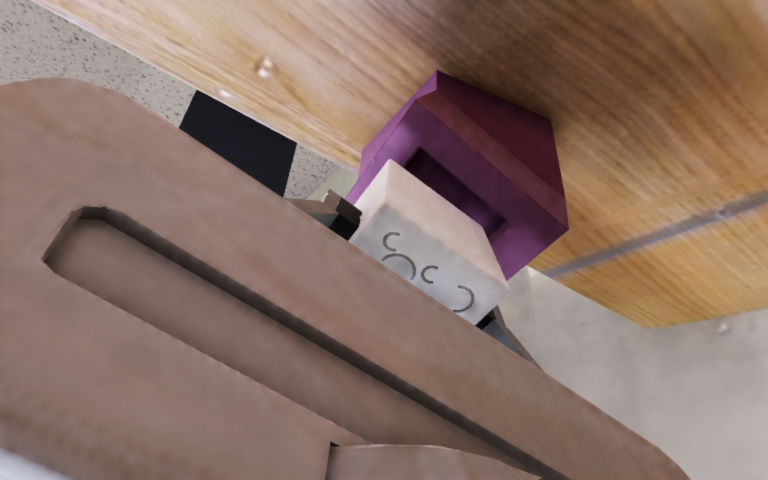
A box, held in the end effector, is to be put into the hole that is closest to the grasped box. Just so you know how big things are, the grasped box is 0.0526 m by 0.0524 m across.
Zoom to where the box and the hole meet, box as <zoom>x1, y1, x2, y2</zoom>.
<zoom>260, 10, 640, 390</zoom>
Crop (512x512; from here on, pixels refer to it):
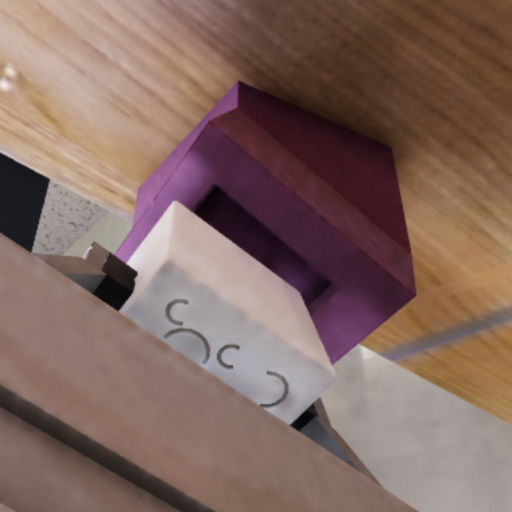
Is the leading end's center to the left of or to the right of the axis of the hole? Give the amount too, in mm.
8.3 mm left
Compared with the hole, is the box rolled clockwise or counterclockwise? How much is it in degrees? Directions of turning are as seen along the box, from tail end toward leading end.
0.7° clockwise
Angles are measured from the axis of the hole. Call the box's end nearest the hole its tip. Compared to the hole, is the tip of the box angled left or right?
Left.
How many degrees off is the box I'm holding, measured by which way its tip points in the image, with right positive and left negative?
-17.6°
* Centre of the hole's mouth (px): (226, 291)
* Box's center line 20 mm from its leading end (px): (190, 332)
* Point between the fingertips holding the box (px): (195, 337)
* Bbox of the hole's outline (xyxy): [128, 182, 340, 384]
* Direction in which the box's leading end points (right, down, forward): [0.04, -0.43, 0.90]
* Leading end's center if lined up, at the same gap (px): (214, 310)
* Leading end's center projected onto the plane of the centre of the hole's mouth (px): (204, 286)
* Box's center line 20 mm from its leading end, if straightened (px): (170, 331)
